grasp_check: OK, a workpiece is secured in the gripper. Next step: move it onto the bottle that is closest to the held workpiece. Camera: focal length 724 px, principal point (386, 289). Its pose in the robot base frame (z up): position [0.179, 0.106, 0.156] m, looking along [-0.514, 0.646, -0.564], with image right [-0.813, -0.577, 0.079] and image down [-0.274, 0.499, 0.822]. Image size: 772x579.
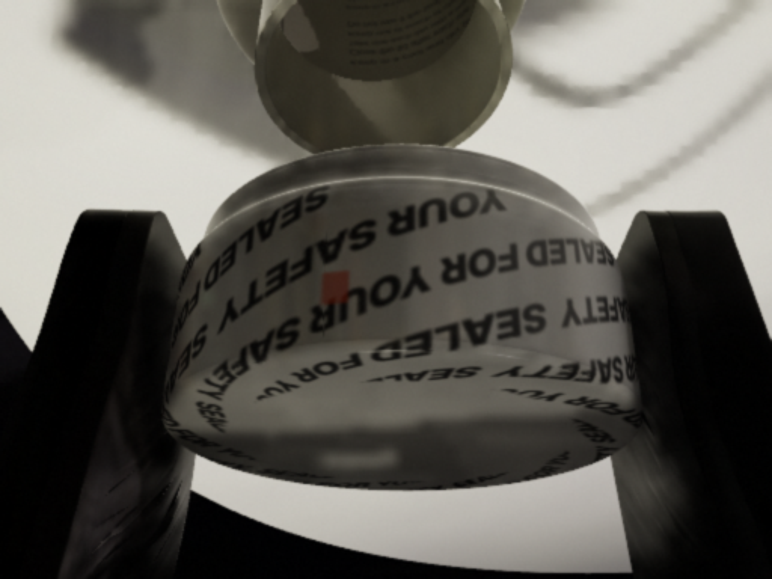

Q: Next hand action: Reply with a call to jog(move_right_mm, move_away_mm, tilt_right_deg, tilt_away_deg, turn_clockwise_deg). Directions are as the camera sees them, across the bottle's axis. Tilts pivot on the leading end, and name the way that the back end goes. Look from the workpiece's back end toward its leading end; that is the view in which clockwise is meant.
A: jog(0.6, 4.7, 6, -6, 0)
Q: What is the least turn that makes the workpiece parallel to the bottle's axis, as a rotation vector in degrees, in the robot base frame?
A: [9, 0, 0]
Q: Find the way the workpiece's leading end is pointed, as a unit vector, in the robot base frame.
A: [-0.01, -0.15, -0.99]
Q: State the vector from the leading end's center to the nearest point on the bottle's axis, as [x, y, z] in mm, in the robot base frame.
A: [-3.5, 3.1, 0.0]
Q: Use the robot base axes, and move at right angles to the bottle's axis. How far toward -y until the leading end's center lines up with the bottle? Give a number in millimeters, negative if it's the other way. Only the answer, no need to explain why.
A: -3.1
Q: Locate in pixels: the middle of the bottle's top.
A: (384, 78)
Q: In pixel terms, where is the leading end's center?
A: (400, 265)
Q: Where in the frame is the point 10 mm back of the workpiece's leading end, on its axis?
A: (400, 362)
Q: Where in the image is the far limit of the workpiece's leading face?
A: (412, 342)
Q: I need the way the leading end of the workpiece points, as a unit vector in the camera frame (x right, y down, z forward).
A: [0.01, -0.89, 0.46]
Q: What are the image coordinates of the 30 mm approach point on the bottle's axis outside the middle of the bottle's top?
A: (407, 268)
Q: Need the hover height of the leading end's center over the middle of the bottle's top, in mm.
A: 32.9
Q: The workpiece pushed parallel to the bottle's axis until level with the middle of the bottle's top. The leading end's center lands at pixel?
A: (376, 48)
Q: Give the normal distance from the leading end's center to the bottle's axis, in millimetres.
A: 4.7
